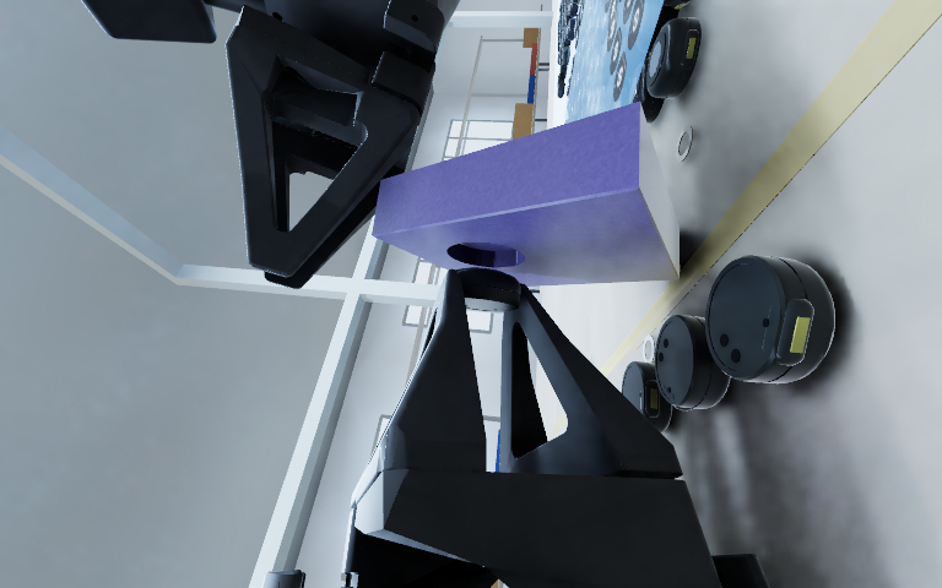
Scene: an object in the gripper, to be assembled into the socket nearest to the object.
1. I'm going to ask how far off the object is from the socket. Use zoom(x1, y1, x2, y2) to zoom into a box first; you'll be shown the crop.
zoom(410, 180, 560, 330)
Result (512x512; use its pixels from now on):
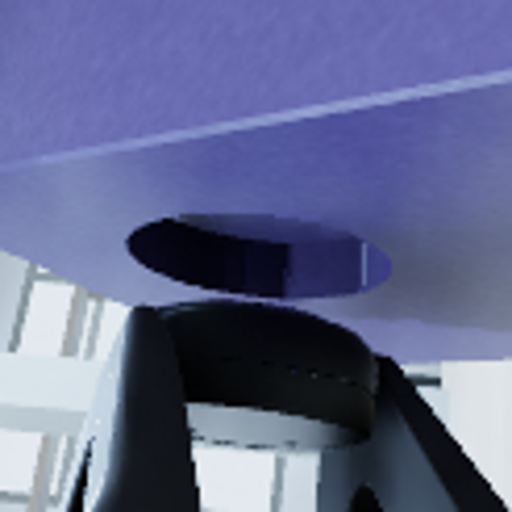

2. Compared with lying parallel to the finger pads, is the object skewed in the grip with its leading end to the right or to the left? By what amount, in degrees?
1° left

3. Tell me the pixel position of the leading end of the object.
x=252, y=321

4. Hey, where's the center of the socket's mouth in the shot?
x=259, y=261

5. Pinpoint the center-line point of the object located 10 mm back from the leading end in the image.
x=242, y=407

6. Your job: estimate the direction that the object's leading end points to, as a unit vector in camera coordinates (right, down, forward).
[0.12, -0.98, 0.18]

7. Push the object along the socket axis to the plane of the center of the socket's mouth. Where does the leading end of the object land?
x=258, y=261
